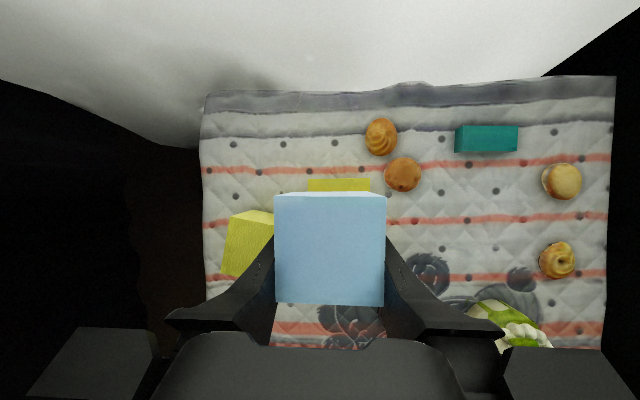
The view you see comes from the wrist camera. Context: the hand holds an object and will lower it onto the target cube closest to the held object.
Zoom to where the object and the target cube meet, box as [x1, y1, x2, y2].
[230, 150, 370, 290]
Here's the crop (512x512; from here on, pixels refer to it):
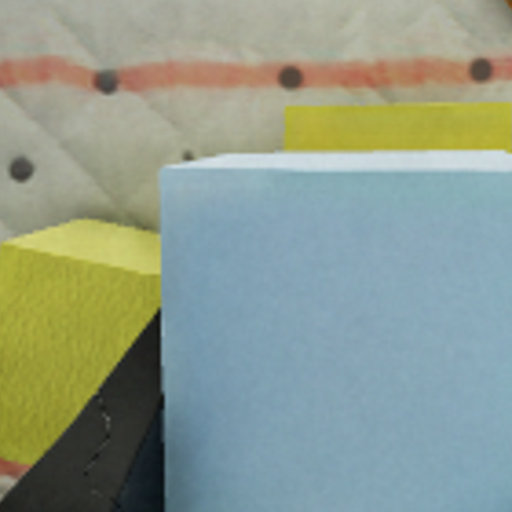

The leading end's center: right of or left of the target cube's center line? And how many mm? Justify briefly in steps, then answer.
Leading end at (365, 286), target cube at (396, 216)
Gap along the axis ≈ 34.0 mm
Pushed straight on, it lands at (365, 262)
Its miss has a component of 30.4 px left
Scale that way ≈ 3.73 px/mm
Offset = 30.4 / 3.73 = 8.2 mm
Final answer: 8.2 mm left

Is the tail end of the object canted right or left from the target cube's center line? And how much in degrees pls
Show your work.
Leading end at (365, 286)
50 mm back along its center line: (362, 354)
If it were straight, that would be at (364, 346)
The difference has a component of 1.2 px left
At about 6.25 px/mm, that's 1.2 / 6.25 = 0.2 mm
Its tail end leans asin(0.2 / 50) = 0° that way
Final answer: 0°

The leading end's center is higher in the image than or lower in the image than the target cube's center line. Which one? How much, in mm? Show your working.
Leading end at (365, 286), target cube at (396, 216)
Gap along the axis ≈ 34.0 mm
Pushed straight on, it lands at (365, 262)
Its miss has a component of 46.4 px down in the image
Scale that way ≈ 3.7 px/mm
Offset = 46.4 / 3.7 = 12.5 mm
Final answer: 12.5 mm lower

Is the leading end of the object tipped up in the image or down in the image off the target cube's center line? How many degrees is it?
1° up
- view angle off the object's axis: 12°
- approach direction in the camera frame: [0.05, -0.06, 1.00]
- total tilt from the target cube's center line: 1°
